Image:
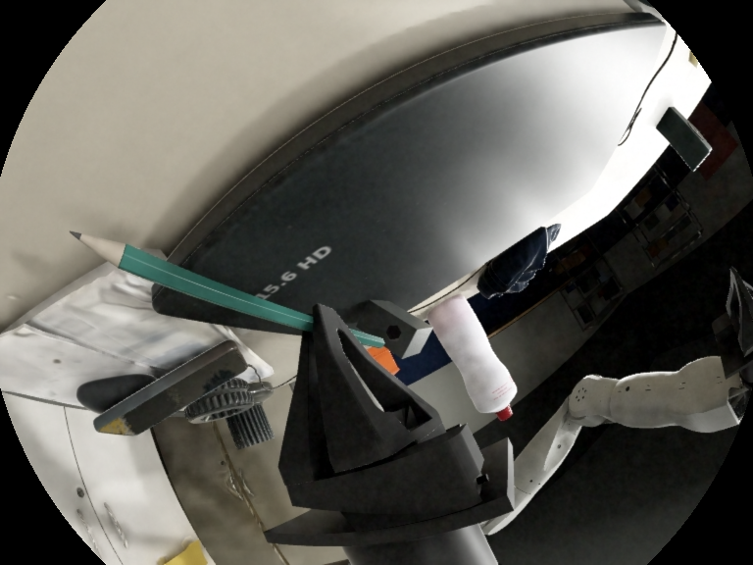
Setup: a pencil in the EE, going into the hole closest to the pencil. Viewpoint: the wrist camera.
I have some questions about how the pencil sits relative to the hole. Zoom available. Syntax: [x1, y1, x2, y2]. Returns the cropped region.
[330, 280, 430, 380]
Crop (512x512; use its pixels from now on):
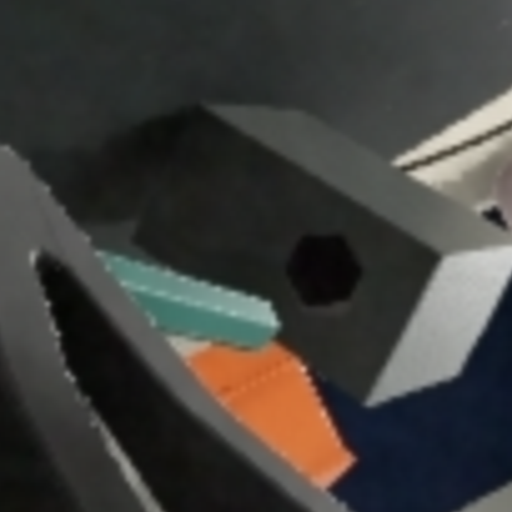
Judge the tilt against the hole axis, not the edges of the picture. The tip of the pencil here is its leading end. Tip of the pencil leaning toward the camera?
No
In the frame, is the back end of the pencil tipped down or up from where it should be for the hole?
up
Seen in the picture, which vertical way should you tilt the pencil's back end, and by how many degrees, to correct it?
Down, 11°
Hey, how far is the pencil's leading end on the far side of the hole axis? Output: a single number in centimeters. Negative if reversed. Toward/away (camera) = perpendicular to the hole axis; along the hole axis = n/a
-0.1
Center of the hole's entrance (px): [323, 271]
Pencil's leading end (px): [257, 327]
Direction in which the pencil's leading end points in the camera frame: [0.46, 0.31, 0.83]
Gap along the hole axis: 2.4 cm
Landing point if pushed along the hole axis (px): [336, 311]
